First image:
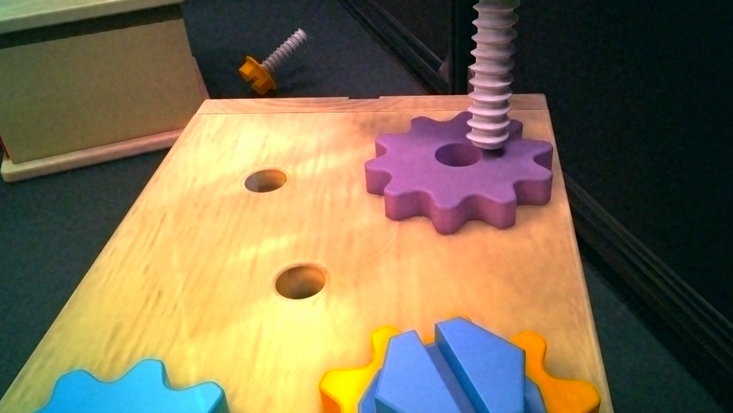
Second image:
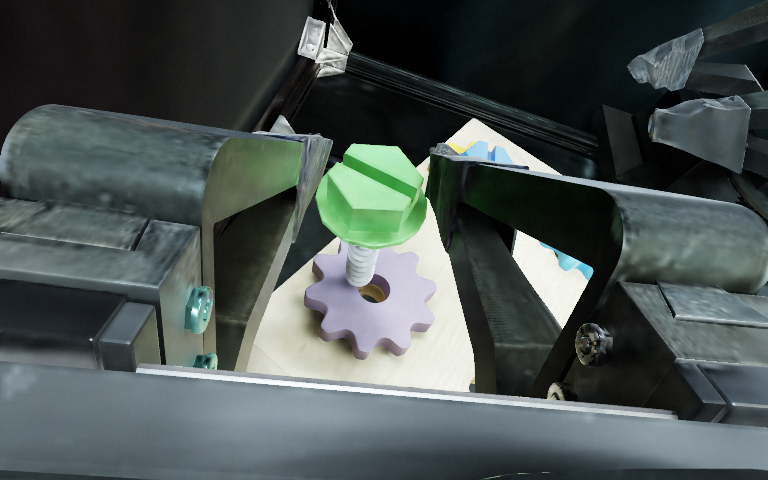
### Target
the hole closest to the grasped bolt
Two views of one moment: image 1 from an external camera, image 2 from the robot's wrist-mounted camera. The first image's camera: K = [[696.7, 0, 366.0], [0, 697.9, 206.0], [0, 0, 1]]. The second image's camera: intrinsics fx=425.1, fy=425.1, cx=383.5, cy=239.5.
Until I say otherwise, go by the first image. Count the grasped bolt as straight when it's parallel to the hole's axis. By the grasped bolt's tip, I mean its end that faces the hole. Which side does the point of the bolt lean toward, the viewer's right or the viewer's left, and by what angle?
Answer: The viewer's left, 2°

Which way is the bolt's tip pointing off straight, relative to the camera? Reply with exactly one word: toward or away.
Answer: toward

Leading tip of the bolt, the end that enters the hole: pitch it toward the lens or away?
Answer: Away

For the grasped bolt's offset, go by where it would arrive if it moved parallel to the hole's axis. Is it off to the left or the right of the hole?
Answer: right

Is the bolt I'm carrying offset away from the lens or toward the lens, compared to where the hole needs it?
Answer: It's offset away from the lens.

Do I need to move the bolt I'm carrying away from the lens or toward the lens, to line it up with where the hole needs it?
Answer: I need to move it toward the lens.
